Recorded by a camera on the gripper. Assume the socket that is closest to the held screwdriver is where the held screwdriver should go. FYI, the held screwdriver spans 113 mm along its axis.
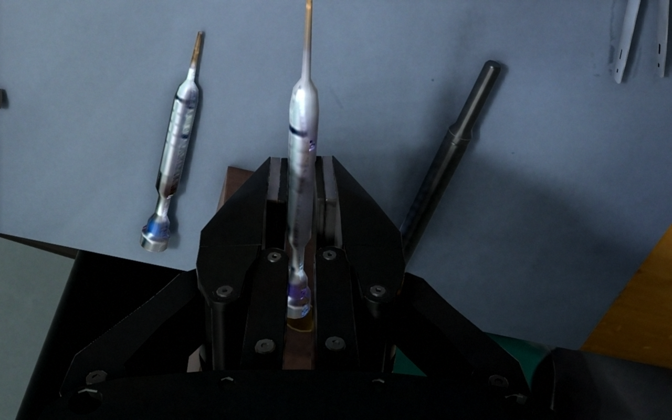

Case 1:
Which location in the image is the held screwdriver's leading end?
(294, 306)

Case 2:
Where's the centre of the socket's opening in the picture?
(300, 315)

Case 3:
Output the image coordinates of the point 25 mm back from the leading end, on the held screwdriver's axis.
(296, 255)

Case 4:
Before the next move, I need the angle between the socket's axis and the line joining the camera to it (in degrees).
45°

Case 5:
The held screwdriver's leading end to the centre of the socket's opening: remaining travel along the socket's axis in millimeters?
3.7 mm

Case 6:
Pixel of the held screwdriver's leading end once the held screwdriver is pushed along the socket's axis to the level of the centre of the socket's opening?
(291, 313)

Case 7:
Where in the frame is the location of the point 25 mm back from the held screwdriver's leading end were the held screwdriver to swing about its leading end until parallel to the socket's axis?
(315, 252)

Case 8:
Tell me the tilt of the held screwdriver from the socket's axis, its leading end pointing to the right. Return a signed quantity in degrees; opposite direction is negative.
12

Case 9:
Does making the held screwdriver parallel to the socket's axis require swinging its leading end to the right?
no

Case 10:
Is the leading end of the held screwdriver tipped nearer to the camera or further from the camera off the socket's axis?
further

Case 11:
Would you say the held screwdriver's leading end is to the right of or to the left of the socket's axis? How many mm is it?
left, 3.0 mm

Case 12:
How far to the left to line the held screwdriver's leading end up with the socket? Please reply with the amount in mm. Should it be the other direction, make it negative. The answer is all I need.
-3.0

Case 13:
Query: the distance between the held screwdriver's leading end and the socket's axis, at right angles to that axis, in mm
3.0 mm
